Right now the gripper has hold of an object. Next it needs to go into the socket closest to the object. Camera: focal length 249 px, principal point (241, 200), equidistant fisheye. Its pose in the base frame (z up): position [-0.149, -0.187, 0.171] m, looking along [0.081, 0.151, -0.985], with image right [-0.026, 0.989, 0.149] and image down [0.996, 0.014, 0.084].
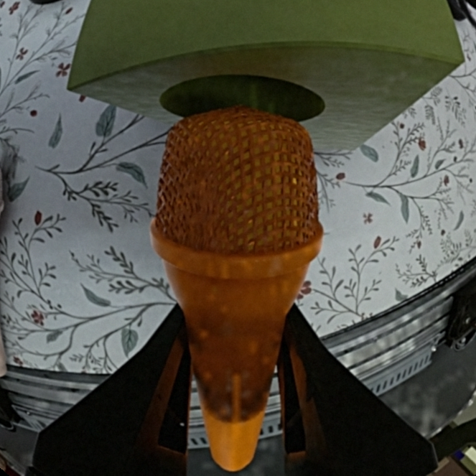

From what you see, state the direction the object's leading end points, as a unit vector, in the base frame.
[-0.99, -0.02, 0.16]

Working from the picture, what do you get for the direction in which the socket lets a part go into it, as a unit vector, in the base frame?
[-1.00, 0.01, 0.00]

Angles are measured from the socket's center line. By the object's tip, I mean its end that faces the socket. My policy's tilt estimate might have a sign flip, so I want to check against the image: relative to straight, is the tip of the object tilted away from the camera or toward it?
The tip is tilted toward the camera.

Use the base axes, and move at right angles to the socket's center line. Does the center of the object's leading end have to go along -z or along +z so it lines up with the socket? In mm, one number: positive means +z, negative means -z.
-8.4

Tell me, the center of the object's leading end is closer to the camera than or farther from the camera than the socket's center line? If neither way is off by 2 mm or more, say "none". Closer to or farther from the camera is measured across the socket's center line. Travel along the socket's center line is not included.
Closer

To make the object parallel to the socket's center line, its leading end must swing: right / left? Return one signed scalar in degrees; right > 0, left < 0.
+0.6
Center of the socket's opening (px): (242, 107)
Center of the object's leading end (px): (240, 104)
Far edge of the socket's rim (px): (241, 125)
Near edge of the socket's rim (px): (244, 74)
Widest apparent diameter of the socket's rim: 166 px
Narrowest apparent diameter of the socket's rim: 51 px
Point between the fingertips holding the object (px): (234, 309)
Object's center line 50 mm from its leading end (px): (235, 271)
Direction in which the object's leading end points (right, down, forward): [0.03, -0.97, -0.24]
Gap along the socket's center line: 1.7 mm
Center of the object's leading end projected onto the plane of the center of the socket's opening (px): (240, 98)
